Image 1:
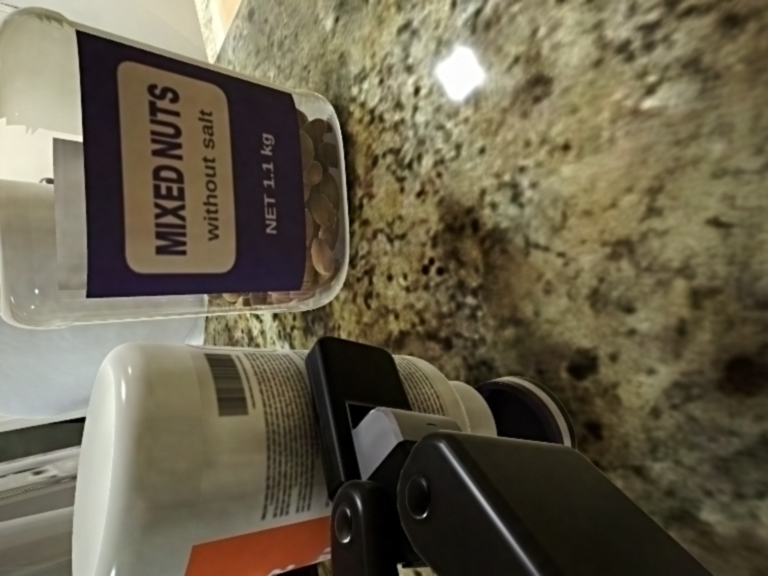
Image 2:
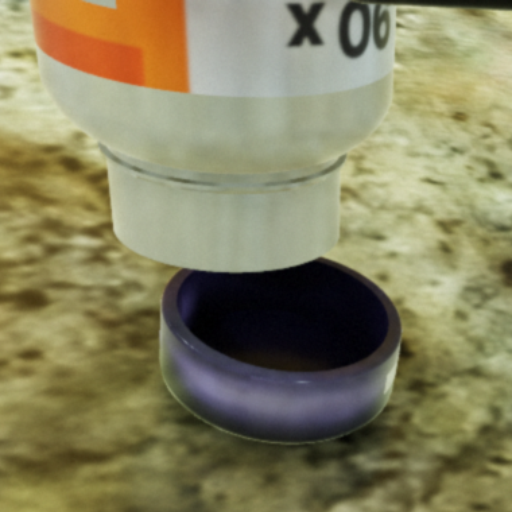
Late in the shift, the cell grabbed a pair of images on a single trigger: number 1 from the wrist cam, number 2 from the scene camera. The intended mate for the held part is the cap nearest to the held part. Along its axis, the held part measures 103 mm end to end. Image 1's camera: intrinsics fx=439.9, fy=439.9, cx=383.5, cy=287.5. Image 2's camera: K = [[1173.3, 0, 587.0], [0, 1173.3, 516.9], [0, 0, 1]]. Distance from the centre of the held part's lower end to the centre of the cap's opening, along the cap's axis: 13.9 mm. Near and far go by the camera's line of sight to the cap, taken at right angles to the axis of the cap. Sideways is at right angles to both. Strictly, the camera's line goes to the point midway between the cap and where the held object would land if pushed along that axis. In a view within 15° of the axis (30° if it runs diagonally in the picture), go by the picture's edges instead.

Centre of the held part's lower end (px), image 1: (454, 433)
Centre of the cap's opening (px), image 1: (502, 440)
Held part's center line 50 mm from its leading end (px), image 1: (328, 447)
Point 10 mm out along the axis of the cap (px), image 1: (484, 448)
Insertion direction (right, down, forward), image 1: [0.75, -0.03, 0.66]
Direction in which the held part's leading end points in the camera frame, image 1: [0.77, 0.13, 0.62]
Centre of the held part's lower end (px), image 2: (229, 227)
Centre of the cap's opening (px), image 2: (285, 309)
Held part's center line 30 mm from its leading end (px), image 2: (221, 31)
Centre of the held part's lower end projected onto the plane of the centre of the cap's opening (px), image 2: (224, 300)
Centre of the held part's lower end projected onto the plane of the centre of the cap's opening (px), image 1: (479, 423)
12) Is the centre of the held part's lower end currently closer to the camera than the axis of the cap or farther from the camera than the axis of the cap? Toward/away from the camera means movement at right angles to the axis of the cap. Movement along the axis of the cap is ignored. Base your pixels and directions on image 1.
Farther
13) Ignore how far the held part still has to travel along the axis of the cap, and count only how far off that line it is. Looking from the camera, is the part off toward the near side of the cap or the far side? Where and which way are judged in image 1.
Far side
